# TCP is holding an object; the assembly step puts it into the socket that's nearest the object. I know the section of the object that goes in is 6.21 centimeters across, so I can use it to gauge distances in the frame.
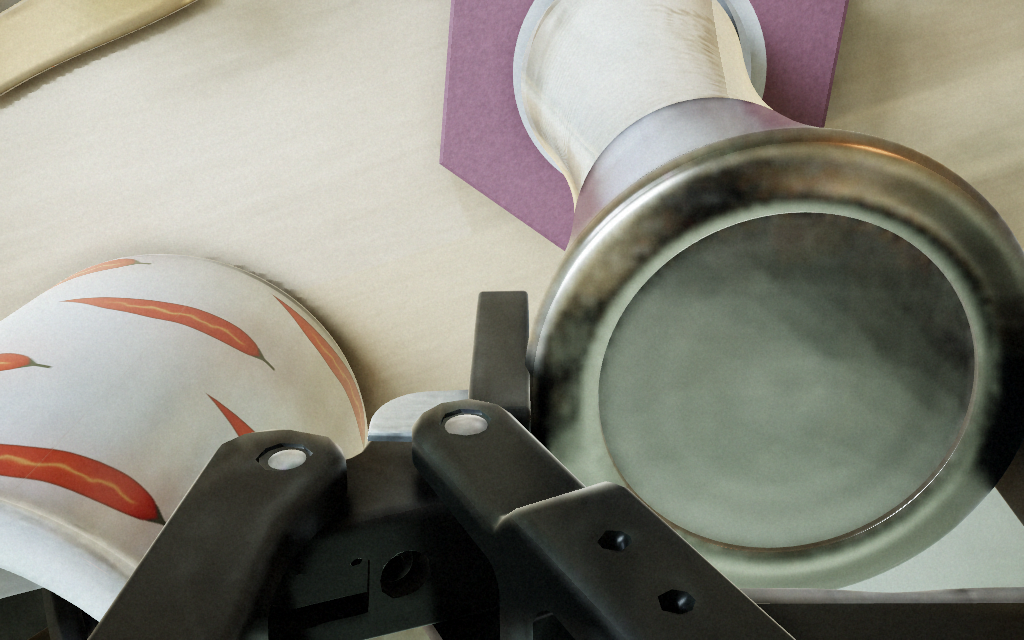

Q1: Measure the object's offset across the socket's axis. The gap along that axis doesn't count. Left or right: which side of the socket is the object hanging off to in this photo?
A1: left
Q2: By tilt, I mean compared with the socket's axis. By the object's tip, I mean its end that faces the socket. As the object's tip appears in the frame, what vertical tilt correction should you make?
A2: Tip tilted down
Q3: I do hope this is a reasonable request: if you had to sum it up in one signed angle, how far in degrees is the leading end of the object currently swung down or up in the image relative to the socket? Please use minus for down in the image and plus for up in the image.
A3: +3°
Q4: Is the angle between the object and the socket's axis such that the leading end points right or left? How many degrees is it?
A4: left, 2°
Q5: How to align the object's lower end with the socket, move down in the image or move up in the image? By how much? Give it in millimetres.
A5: up, 1.2 mm
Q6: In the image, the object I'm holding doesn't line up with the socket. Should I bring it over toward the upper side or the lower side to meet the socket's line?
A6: upper
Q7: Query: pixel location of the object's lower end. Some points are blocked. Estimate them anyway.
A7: (631, 80)
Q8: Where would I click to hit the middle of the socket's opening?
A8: (639, 74)
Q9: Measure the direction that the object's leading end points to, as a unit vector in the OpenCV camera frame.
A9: [0.00, -0.40, 0.92]
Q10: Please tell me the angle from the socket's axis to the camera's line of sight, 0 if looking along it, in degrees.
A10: 9°
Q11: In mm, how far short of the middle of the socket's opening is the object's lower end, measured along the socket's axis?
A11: Can't tell exactly from nearly end-on: roughly 0 to 25 mm. A look from the side would settle it.
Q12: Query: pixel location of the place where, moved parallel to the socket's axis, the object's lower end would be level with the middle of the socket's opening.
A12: (630, 78)
